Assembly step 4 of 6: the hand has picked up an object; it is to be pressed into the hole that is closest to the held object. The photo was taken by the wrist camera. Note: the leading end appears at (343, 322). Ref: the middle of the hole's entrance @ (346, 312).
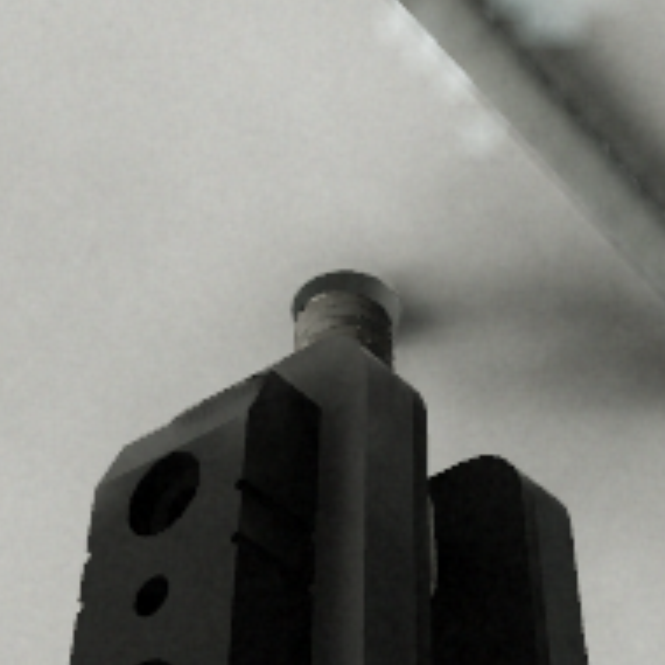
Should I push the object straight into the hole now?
Yes. It's lined up and straight, so guide it straight in.
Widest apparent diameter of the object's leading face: 98 px
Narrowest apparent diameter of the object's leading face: 70 px
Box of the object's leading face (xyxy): [294, 287, 391, 357]
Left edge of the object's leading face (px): (294, 322)
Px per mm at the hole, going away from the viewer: 8.7
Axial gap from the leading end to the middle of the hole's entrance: 1 mm
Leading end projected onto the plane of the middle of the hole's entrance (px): (343, 312)
